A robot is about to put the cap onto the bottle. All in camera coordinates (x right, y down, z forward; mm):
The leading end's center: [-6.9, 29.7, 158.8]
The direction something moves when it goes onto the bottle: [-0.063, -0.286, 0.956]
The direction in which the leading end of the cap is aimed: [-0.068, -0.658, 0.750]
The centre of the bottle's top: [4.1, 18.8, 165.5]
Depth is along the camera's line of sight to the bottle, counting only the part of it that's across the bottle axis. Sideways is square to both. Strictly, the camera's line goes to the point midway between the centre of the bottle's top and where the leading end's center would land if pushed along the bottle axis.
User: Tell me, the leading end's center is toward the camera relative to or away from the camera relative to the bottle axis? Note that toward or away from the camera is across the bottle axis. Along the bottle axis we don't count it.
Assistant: Away
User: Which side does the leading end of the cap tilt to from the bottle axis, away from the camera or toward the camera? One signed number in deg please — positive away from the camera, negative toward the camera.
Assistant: -24
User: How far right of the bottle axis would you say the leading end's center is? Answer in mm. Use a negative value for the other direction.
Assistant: -12
